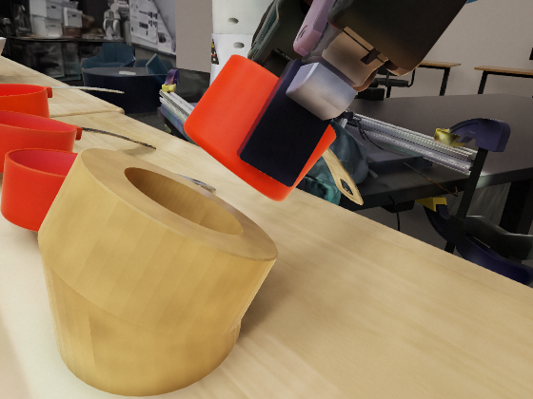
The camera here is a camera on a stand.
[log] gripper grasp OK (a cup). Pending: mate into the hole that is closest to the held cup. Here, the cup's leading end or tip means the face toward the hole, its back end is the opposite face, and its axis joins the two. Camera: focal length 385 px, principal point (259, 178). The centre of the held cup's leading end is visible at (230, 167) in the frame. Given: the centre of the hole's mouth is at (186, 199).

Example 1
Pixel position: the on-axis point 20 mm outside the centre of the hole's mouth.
(209, 156)

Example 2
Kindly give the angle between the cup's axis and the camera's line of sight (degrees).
86.7°

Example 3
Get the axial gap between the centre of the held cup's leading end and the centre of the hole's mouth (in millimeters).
20.2 mm

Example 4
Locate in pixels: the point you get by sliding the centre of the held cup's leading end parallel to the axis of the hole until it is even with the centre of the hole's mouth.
(207, 209)

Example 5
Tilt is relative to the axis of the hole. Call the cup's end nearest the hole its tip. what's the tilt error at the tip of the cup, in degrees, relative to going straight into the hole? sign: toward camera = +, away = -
+1.8°

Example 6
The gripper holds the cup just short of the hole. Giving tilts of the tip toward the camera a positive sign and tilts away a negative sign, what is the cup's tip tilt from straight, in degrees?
+1.8°

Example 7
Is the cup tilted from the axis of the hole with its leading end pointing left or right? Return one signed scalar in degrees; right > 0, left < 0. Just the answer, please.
-8.6

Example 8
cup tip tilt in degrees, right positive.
-8.6

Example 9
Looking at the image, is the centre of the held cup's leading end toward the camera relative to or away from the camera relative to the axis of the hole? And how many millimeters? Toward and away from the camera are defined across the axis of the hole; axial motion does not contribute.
away, 2.0 mm

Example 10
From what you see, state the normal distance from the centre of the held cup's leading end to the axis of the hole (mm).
9.6 mm

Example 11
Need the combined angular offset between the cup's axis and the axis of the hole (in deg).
8.7°
